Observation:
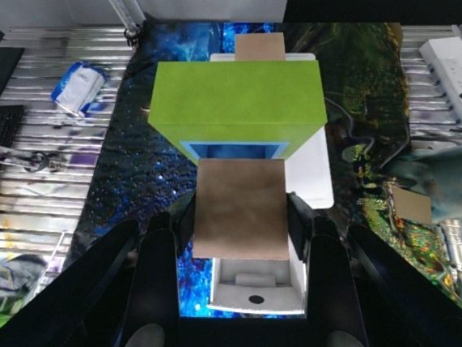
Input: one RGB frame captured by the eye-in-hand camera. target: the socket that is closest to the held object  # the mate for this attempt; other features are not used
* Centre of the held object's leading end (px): (240, 164)
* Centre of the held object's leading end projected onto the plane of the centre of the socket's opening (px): (240, 158)
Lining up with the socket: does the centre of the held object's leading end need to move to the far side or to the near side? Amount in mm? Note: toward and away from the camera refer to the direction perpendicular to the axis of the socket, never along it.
Can't tell exactly from this view: somewhere between 13.0 mm to the near side and 0.0 mm. I'd look again from closer, or from another side.
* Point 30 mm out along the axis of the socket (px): (234, 195)
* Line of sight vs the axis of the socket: 75 deg
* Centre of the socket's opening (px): (235, 157)
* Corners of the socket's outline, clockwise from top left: (188, 144), (280, 144), (265, 166), (206, 165)
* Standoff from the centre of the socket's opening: 5.4 mm
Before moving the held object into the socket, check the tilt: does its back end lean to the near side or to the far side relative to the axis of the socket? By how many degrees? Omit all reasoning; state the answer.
Far side, 5 deg
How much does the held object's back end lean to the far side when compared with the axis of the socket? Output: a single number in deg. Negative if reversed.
+5
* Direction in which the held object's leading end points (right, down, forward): [0.01, -0.98, 0.21]
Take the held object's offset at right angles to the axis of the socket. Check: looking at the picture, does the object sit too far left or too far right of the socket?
Too far right
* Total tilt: 5 deg
